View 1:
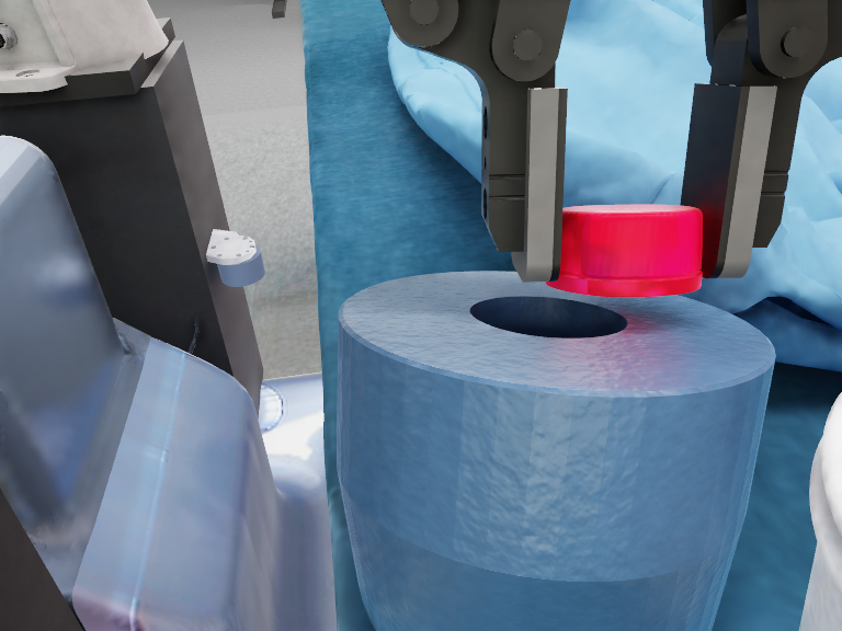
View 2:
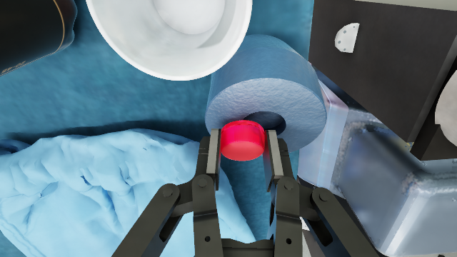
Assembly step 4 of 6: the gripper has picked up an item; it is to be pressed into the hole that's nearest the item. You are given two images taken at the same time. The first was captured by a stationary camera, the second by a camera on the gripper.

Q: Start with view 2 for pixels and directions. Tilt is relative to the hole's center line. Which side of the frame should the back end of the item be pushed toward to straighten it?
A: Left
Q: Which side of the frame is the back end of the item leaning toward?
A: Right
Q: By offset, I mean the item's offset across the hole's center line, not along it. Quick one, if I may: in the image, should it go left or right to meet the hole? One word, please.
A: right
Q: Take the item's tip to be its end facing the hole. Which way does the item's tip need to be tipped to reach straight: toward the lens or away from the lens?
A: Away from the lens, by 5°.
